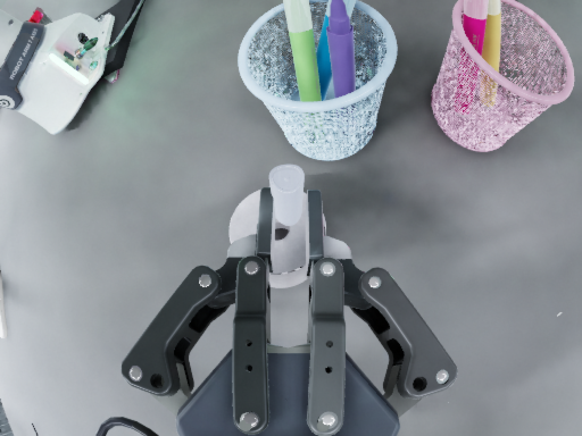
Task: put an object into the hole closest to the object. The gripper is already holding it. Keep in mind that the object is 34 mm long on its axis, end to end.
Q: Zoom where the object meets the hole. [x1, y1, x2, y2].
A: [230, 150, 350, 270]
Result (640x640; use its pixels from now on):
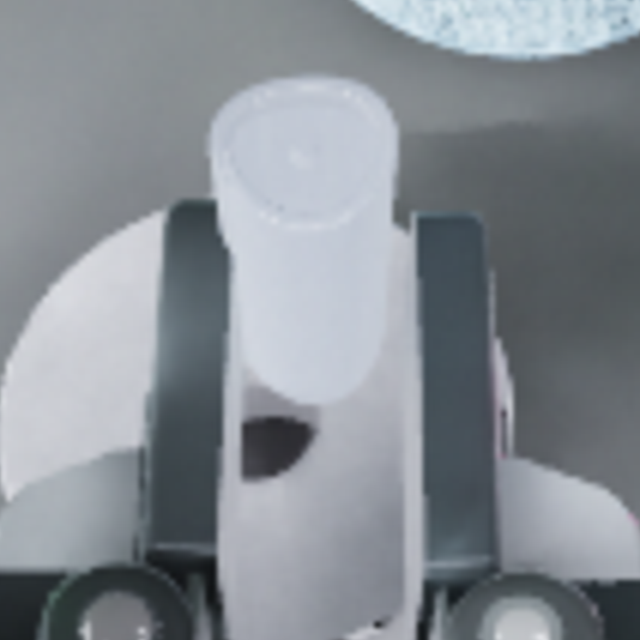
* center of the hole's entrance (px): [251, 408]
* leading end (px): [311, 334]
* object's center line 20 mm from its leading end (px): [307, 234]
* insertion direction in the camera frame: [0.04, 0.45, 0.89]
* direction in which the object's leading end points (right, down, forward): [0.01, 0.43, 0.90]
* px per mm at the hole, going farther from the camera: 7.8
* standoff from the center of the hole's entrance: 20.7 mm
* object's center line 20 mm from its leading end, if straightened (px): [300, 230]
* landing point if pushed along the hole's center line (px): [319, 418]
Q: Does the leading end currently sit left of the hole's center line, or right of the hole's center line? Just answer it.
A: right
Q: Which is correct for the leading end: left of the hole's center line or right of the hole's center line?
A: right
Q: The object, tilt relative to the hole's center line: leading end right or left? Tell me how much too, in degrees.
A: 2° left
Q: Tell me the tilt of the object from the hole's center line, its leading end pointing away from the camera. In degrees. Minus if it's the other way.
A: 1
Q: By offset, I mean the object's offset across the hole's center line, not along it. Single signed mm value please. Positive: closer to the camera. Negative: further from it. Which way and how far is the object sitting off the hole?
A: 2.6
